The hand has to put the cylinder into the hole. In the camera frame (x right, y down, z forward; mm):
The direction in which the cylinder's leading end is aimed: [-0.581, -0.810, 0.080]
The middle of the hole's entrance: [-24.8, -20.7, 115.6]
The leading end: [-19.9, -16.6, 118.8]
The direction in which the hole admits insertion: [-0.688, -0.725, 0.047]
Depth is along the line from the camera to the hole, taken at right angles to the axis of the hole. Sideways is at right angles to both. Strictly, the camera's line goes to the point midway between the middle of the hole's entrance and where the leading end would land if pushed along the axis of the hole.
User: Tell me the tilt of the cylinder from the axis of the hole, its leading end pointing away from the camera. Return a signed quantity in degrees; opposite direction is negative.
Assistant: 2
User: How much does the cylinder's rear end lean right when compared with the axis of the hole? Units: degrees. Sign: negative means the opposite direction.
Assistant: -8
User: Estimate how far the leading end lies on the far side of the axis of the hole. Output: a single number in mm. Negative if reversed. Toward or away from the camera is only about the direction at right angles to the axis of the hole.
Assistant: 3.5
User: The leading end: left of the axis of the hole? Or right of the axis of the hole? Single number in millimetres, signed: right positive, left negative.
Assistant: 0.9
